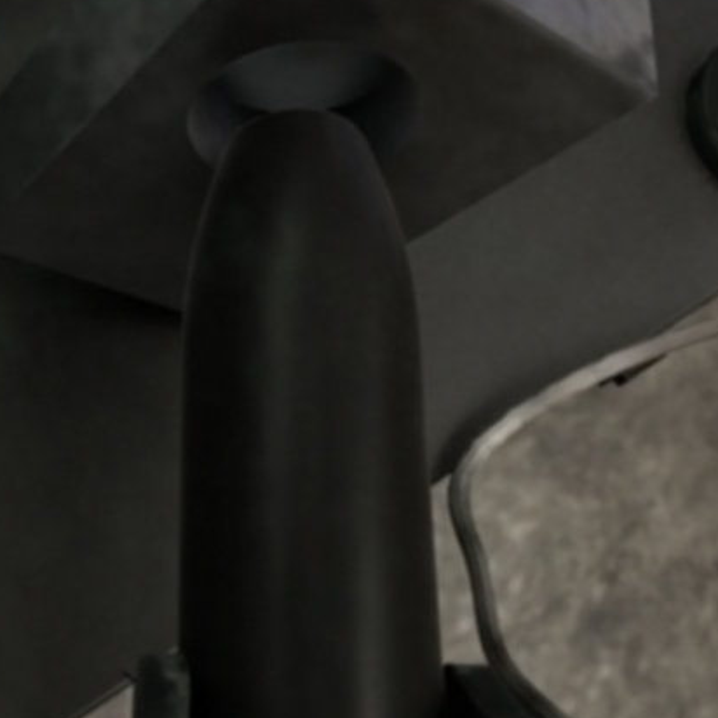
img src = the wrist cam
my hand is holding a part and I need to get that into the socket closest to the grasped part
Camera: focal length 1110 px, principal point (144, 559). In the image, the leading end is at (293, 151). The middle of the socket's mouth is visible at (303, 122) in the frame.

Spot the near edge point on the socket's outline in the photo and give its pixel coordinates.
(303, 41)
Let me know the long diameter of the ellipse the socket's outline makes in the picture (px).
236 px
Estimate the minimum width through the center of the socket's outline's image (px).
146 px
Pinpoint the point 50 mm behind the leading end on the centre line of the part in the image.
(299, 411)
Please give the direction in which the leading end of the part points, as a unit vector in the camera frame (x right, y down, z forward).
[0.02, -0.95, 0.30]
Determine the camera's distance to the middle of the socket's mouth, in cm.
20.4 cm
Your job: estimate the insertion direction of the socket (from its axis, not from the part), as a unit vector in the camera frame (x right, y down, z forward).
[0.03, -0.97, 0.25]
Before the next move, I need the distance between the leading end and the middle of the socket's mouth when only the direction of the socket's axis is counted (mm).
1 mm
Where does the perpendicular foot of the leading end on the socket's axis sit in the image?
(303, 127)
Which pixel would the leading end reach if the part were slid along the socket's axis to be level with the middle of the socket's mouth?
(293, 146)
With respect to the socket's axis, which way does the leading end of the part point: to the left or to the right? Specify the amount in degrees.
Left, 1°
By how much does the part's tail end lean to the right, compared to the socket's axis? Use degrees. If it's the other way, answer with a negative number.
1
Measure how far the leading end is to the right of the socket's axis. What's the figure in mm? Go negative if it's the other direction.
-2
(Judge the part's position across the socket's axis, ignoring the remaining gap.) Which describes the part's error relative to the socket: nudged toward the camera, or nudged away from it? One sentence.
It's nudged away from the camera.
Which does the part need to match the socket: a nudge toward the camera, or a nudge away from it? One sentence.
It needs a nudge toward the camera.
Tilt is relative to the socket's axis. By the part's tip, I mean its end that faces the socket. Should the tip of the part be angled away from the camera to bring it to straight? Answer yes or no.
no
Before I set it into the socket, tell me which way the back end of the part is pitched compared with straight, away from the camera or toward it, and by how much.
Toward the camera by 3°
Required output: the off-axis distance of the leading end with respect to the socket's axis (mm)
7 mm
